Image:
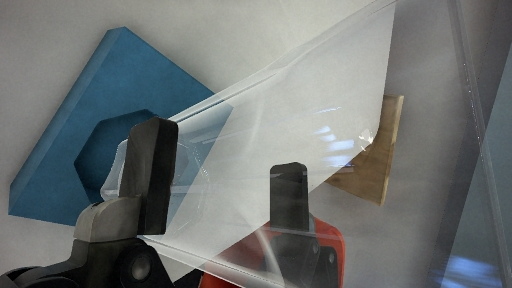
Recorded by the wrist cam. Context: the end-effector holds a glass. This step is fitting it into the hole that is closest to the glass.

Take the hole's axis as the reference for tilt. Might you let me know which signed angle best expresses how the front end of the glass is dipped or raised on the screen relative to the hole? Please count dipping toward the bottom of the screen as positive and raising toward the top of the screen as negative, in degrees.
+20.0°
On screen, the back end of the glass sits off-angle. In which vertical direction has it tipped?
Up
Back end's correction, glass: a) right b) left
b
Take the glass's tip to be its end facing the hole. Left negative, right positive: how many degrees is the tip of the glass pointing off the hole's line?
-13.1°
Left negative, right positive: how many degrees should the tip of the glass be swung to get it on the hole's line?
13.1°
